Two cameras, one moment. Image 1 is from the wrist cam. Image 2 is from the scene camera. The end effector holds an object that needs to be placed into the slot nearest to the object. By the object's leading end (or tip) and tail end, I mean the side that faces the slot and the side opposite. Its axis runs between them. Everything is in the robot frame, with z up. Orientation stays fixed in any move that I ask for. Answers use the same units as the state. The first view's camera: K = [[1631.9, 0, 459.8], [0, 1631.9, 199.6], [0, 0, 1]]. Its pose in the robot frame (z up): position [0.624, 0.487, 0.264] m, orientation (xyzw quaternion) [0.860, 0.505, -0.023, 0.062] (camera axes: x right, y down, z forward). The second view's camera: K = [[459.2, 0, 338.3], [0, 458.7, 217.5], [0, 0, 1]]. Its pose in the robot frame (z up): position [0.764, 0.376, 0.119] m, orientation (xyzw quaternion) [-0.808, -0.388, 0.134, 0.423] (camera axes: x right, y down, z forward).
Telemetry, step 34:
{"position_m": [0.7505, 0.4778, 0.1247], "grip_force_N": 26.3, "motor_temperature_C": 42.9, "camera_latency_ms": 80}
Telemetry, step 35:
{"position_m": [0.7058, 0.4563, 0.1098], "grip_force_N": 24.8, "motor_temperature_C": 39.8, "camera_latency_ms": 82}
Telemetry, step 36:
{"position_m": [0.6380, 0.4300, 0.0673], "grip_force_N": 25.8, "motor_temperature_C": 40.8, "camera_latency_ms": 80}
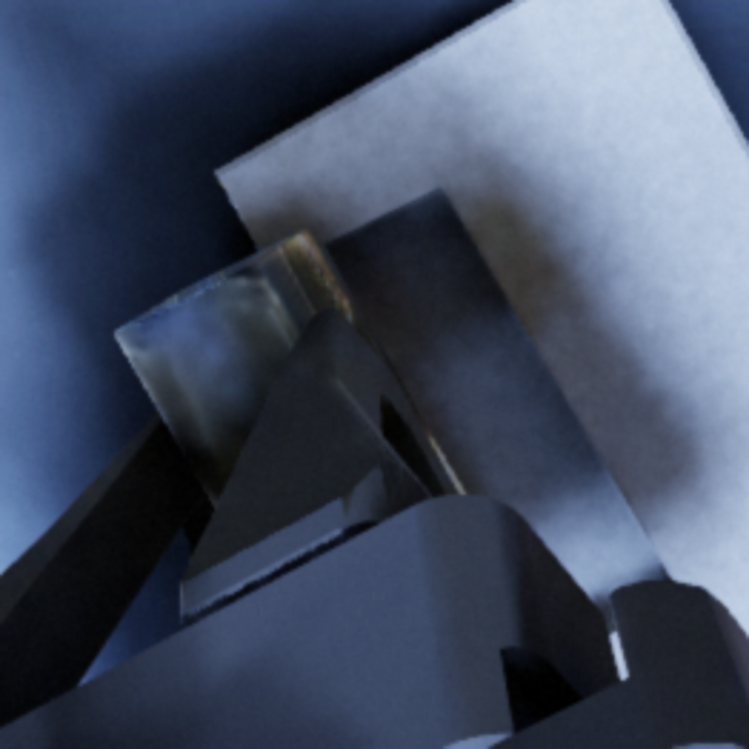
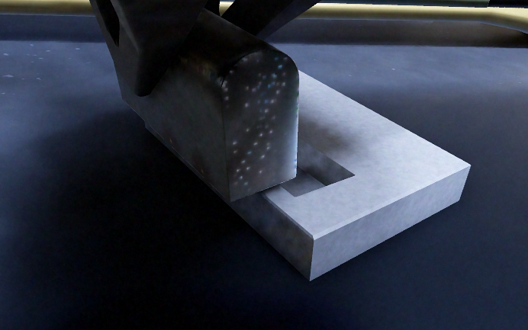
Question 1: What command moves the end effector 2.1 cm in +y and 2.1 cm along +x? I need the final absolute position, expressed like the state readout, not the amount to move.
[0.6590, 0.4510, 0.0673]

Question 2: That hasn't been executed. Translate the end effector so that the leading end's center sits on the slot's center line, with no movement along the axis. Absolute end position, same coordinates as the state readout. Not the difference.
[0.6425, 0.4468, 0.0673]

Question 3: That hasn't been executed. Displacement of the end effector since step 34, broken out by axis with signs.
[-0.1125, -0.0478, -0.0574]
